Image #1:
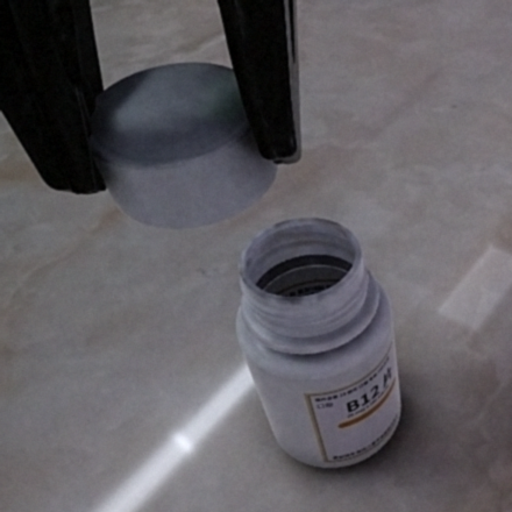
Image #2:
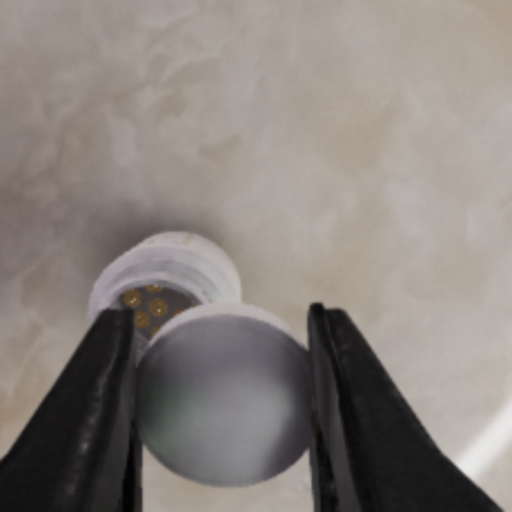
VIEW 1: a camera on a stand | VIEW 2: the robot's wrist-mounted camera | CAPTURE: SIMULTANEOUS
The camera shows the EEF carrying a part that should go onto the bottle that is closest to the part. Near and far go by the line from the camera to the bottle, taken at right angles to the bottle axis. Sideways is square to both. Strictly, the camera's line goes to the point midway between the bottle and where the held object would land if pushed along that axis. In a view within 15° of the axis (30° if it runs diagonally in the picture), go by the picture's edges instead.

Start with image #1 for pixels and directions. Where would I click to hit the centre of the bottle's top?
(300, 256)
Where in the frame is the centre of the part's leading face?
(196, 172)
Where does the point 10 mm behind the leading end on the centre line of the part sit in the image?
(177, 123)
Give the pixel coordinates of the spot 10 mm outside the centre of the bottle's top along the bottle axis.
(291, 217)
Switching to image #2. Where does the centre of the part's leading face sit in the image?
(226, 384)
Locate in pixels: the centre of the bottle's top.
(154, 338)
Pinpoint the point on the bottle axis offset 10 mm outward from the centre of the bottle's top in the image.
(147, 351)
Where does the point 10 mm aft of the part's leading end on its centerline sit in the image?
(226, 400)
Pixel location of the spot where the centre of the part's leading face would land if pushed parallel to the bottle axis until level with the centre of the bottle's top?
(228, 352)
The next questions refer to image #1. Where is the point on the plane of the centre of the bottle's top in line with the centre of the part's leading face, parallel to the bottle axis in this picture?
(227, 258)
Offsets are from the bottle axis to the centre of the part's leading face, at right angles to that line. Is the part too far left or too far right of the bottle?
left
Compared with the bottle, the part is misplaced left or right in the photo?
Left
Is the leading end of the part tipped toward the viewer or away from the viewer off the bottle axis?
Away
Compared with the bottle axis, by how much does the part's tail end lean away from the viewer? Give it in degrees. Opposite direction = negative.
-3
